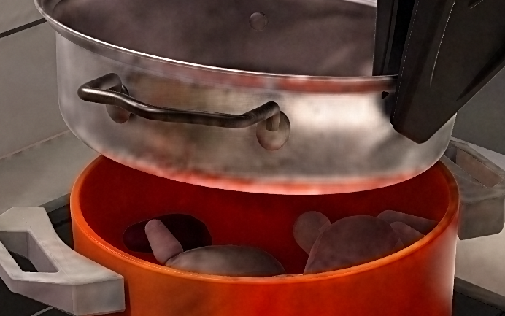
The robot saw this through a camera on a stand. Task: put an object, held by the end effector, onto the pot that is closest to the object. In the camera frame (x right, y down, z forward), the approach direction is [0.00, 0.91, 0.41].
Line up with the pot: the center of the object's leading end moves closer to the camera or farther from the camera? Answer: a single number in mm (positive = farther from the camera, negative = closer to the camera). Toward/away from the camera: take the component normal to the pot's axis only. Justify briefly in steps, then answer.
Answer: Leading end at (251, 140), pot at (265, 190)
Gap along the axis ≈ 7.9 mm
Pushed straight on, it lands at (251, 173)
Its miss has a component of 16.9 px farther from the camera
Scale that way ≈ 1.98 px/mm
Offset = 16.9 / 1.98 = 8.5 mm
Final answer: -8.5
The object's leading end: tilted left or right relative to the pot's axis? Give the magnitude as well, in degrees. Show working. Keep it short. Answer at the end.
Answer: Leading end at (251, 140)
20 mm back along its center line: (260, 51)
If it were straight, that would be at (250, 54)
The difference has a component of 10.5 px right
At about 4.7 px/mm, that's 10.5 / 4.7 = 2.2 mm
Its back end leans asin(2.2 / 20) = 6° that way, so its leading end points left
Final answer: Left, 6 deg
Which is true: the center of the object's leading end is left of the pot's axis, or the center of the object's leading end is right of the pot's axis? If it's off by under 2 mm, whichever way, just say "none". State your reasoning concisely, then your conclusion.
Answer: Leading end at (251, 140), pot at (265, 190)
Gap along the axis ≈ 7.9 mm
Pushed straight on, it lands at (251, 173)
Its miss has a component of 13.1 px left
Scale that way ≈ 4.64 px/mm
Offset = 13.1 / 4.64 = 2.8 mm
Final answer: Left
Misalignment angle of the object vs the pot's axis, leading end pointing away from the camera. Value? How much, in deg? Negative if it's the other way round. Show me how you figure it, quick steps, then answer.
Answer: Leading end at (251, 140)
20 mm back along its center line: (260, 51)
If it were straight, that would be at (250, 54)
The difference has a component of 4.4 px farther from the camera
At about 1.78 px/mm, that's 4.4 / 1.78 = 2.5 mm
Its back end leans asin(2.5 / 20) = 7° that way, so its leading end points closer to the camera
Final answer: -7
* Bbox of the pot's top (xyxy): [69, 112, 458, 280]
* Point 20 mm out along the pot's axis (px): (264, 104)
